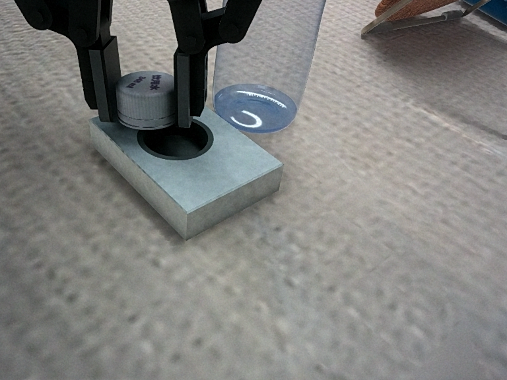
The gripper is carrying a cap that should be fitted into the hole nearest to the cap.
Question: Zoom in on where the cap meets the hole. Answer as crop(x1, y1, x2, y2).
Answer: crop(60, 50, 270, 260)
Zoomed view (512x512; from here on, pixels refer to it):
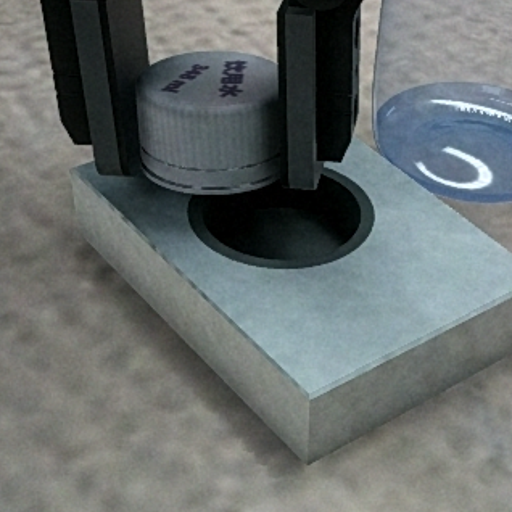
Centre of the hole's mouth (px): (282, 211)
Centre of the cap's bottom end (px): (218, 159)
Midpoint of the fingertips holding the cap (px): (215, 136)
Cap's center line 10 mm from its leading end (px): (214, 115)
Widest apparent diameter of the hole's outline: 159 px
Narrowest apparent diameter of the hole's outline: 93 px
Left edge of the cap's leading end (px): (140, 161)
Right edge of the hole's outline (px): (361, 211)
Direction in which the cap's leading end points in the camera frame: [-0.06, 0.81, 0.58]
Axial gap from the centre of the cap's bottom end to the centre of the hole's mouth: 8 mm
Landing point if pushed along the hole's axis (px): (219, 190)

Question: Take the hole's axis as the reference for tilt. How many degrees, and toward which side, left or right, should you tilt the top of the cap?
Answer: 2 degrees, right

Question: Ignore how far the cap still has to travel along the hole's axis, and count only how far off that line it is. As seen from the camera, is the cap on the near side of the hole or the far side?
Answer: far

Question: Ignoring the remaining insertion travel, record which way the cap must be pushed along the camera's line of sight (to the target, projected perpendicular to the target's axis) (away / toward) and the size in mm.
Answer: Toward, 7 mm

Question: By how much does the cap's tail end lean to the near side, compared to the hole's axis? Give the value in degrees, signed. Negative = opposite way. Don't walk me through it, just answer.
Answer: -7

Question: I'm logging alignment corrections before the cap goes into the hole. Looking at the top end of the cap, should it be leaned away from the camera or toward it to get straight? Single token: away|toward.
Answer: toward
